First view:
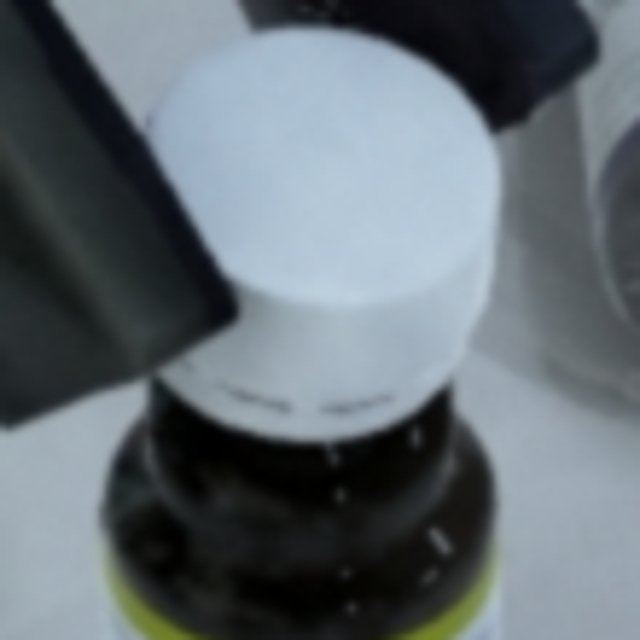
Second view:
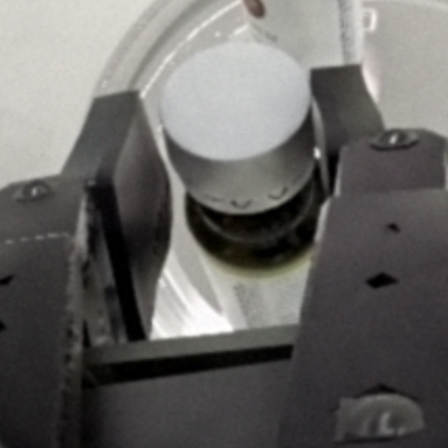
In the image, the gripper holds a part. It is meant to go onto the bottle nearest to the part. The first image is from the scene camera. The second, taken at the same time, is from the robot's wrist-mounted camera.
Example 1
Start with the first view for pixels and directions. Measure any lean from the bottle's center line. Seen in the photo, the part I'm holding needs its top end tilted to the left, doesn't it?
Yes

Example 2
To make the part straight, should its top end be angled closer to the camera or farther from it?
It should be angled farther from the camera.

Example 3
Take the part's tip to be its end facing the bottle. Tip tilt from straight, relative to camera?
8° away from the camera.

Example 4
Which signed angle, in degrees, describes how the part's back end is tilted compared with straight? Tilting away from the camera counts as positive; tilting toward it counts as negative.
-8°
